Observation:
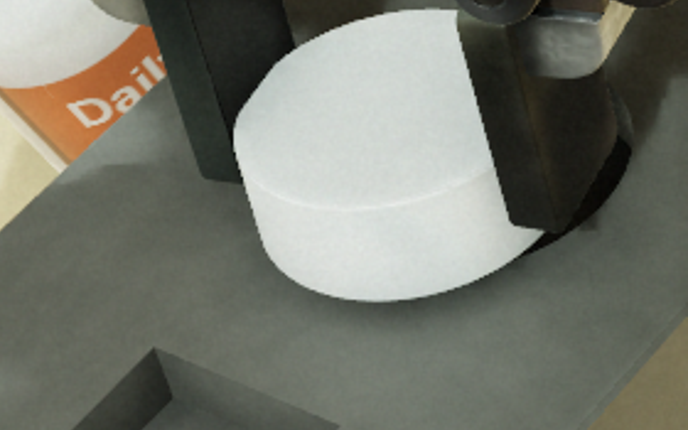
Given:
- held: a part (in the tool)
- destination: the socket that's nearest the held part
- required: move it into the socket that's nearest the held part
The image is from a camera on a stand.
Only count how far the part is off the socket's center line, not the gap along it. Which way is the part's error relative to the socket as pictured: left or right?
Left
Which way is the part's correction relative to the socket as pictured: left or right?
Right
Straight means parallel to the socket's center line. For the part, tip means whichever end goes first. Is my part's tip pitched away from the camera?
No.
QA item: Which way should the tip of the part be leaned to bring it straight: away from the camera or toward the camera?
The tip should be leaned 1.6° away from the camera.
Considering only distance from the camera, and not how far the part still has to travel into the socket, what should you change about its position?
Move it farther from the camera
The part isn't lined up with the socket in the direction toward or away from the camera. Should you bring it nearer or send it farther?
Farther
